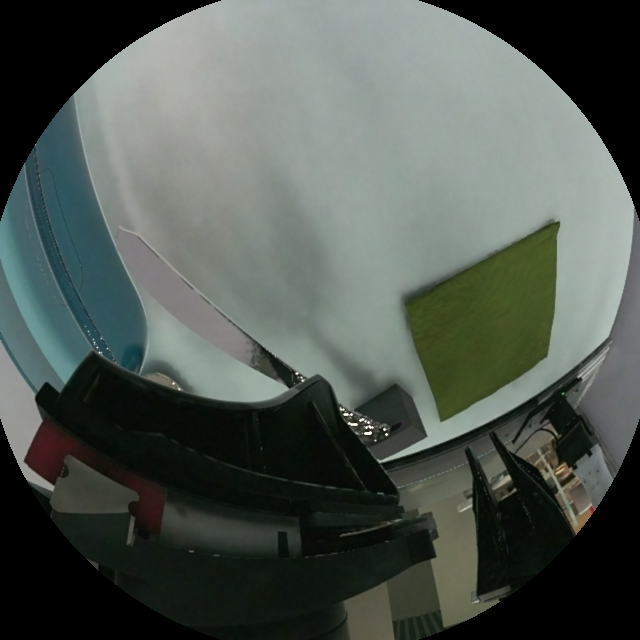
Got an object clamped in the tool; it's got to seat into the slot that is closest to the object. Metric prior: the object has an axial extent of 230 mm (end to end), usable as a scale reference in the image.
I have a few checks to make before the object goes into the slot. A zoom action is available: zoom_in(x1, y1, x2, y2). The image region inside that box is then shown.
zoom_in(310, 370, 420, 480)
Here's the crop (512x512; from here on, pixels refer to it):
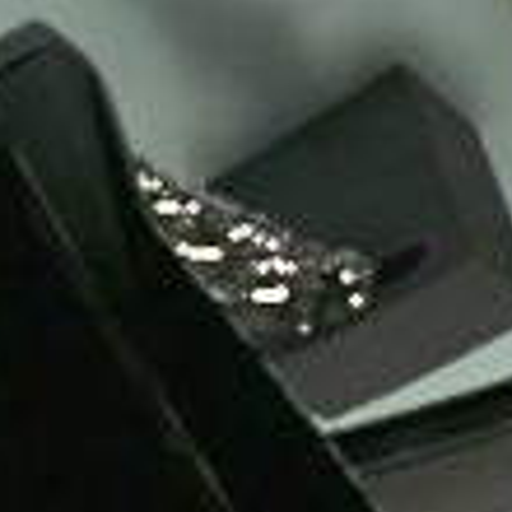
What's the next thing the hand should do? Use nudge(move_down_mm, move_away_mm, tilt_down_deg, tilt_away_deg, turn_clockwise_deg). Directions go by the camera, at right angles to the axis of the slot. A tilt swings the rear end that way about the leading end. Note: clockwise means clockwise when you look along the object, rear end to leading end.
nudge(-7.5, 0.0, 0, 4, 0)
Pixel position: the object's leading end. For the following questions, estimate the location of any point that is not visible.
[345, 315]
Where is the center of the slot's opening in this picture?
[369, 282]
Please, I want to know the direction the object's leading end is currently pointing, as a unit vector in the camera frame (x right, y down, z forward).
[0.66, 0.61, 0.44]
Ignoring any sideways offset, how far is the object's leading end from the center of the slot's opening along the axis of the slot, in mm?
0.8 mm
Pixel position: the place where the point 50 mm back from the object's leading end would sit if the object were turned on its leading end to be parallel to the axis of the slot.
[176, 221]
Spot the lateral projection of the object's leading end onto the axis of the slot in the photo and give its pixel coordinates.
[366, 281]
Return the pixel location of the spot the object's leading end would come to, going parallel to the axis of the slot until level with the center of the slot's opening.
[348, 316]
